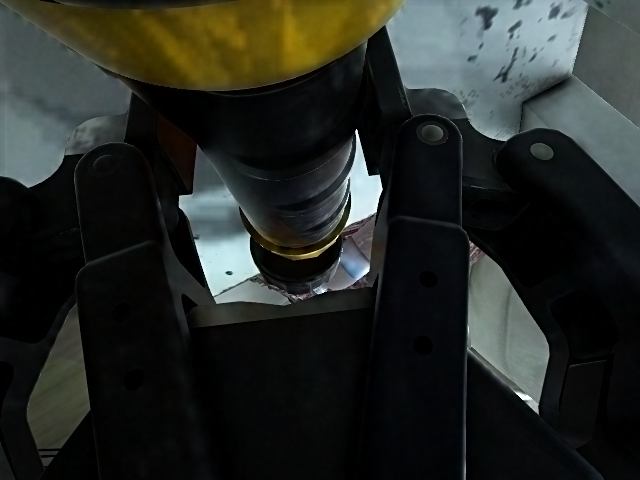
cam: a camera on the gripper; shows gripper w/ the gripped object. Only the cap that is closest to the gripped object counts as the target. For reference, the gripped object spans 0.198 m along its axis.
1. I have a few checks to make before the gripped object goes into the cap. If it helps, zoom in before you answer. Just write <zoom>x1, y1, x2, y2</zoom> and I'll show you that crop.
<zoom>120, 0, 500, 380</zoom>
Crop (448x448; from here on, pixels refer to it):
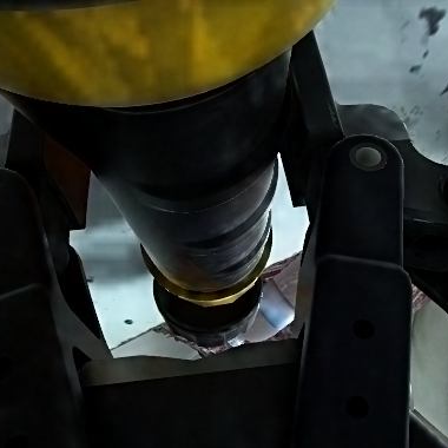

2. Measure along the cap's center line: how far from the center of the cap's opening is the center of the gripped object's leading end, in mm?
17.9 mm

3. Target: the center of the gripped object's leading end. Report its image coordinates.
[210, 255]

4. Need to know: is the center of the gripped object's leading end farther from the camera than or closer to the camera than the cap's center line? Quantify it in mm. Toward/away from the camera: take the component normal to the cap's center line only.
3.0 mm farther

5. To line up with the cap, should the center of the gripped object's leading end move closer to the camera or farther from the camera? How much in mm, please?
3.0 mm closer

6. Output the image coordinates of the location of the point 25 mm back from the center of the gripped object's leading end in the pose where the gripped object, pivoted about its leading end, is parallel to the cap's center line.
[207, 219]

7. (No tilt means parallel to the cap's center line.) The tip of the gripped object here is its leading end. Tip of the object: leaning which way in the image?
Right

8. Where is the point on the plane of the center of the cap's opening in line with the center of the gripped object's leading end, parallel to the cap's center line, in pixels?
[212, 276]

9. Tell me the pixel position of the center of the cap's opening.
[208, 282]

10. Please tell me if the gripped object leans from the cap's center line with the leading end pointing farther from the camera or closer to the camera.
farther
